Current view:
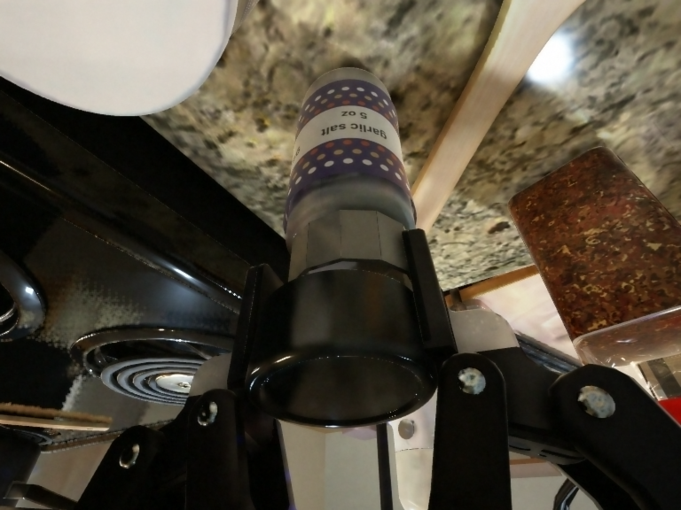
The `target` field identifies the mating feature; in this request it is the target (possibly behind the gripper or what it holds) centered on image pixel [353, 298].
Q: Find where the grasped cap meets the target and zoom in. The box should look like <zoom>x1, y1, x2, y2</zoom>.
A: <zoom>220, 130, 530, 440</zoom>
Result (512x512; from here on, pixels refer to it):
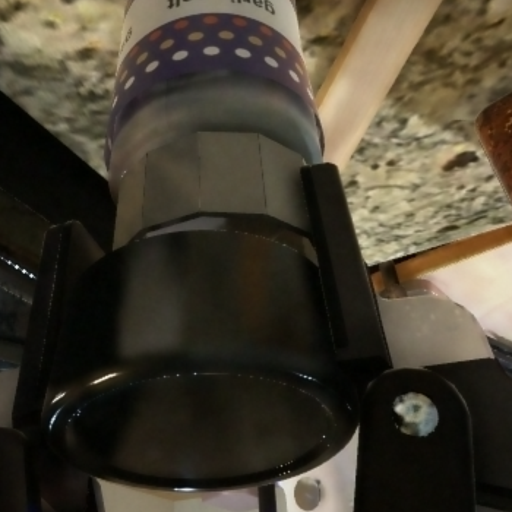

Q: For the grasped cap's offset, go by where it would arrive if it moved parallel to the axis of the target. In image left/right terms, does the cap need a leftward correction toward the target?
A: No

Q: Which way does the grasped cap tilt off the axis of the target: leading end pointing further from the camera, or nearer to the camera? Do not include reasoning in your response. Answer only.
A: further

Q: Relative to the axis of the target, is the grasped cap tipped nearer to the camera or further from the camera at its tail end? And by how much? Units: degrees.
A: nearer, 7°

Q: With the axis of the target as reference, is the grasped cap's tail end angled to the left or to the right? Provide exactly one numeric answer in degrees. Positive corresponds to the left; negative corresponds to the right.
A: 1

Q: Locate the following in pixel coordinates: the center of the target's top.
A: (220, 277)

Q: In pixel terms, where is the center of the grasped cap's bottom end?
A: (203, 315)

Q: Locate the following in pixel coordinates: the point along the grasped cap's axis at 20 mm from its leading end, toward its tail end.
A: (202, 433)

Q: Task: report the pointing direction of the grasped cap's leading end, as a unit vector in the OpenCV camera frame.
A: [0.01, -0.70, 0.72]

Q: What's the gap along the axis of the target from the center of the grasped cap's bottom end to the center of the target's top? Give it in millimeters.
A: 8 mm

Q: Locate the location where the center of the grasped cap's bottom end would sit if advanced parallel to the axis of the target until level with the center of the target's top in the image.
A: (202, 276)

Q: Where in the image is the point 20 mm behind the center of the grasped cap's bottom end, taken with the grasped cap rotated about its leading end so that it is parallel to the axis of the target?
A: (204, 439)

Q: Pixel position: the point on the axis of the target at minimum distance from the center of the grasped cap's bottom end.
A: (222, 316)

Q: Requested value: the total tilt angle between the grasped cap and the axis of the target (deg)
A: 7°

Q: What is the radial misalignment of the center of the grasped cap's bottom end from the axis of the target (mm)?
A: 3 mm
